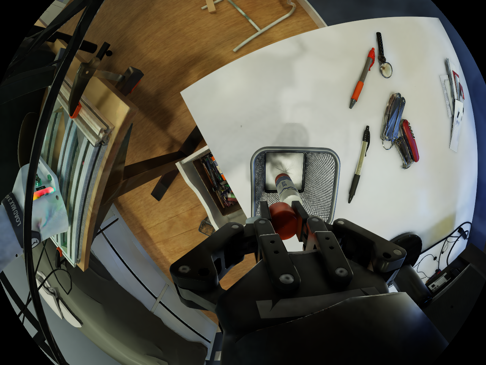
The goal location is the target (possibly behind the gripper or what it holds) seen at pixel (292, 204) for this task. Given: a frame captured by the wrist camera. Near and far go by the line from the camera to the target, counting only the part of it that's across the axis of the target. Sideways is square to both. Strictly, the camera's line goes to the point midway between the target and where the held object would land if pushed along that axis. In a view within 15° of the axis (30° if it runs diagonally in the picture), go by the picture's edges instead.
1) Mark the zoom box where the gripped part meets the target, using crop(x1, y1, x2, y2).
crop(240, 160, 340, 260)
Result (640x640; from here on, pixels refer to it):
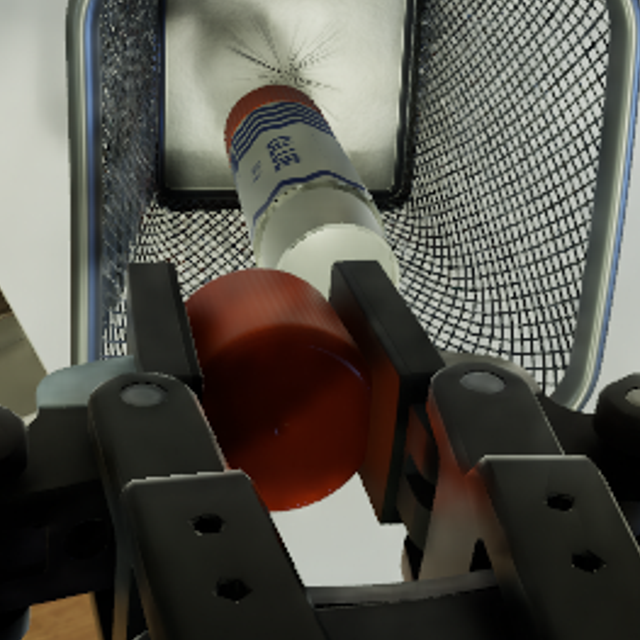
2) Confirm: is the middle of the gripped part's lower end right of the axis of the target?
No
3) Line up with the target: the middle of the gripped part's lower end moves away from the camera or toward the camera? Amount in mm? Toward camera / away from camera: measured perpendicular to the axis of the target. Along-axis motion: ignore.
Away, 11 mm
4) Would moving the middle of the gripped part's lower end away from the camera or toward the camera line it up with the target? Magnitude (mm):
Away, 11 mm
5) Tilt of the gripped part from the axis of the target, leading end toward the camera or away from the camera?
Away
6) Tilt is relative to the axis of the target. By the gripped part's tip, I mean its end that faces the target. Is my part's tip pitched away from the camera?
Yes.
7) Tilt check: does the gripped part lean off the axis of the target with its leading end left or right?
Left
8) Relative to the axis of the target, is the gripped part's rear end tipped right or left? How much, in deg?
Right, 5°
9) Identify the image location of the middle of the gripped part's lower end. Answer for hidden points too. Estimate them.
x=252, y=355
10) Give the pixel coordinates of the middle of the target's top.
x=336, y=285
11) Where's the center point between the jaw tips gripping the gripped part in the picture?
x=251, y=326
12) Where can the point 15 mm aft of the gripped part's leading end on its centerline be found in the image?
x=270, y=396
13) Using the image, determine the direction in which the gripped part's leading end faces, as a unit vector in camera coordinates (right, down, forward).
[0.03, -0.20, 0.98]
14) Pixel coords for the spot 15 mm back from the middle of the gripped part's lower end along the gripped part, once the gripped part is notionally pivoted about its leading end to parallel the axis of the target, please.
x=262, y=404
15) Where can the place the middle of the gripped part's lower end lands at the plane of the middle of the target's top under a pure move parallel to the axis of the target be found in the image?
x=233, y=258
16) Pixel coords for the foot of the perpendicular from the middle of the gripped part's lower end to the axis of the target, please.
x=375, y=384
